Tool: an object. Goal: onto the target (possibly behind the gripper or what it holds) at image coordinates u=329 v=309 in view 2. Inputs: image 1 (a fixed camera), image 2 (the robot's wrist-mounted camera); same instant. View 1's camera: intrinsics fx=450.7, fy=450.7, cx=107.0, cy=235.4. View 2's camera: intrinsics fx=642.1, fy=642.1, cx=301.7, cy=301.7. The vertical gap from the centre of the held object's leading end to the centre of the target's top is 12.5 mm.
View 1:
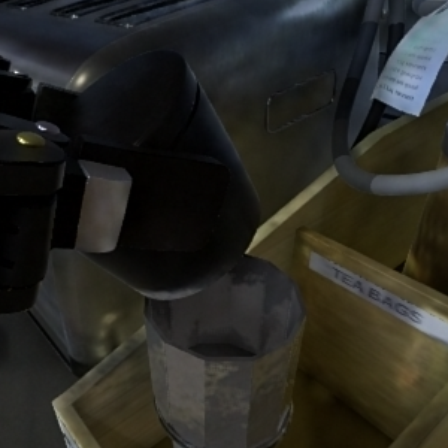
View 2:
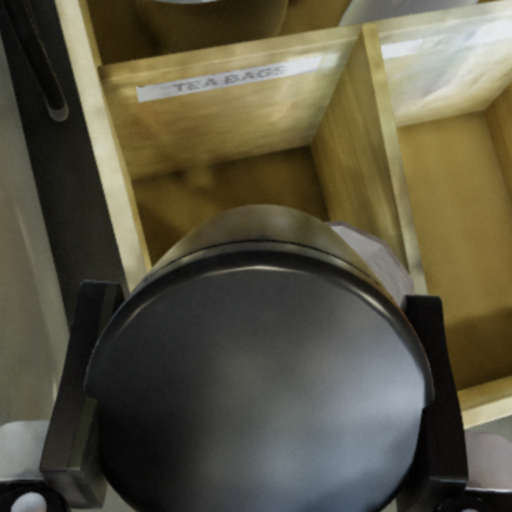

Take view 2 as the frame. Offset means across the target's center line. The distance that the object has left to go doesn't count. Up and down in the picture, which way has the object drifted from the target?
Down
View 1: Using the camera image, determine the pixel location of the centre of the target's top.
(221, 298)
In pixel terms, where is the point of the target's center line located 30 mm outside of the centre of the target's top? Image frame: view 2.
(357, 291)
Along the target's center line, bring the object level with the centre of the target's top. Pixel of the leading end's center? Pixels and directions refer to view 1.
(190, 264)
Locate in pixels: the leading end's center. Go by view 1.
(189, 235)
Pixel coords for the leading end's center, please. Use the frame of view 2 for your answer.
(263, 305)
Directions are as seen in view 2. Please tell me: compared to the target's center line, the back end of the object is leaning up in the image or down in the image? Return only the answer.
Down
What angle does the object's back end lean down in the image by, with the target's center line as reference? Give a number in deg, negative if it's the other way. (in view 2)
30
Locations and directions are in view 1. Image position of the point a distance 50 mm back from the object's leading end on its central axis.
(94, 127)
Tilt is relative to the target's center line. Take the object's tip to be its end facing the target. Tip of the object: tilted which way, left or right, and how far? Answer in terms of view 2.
5° to the right
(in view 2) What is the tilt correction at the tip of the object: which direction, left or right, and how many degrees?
Left, 5°
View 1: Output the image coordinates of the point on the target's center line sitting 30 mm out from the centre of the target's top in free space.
(222, 219)
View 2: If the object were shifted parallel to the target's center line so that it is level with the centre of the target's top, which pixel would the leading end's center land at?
(258, 312)
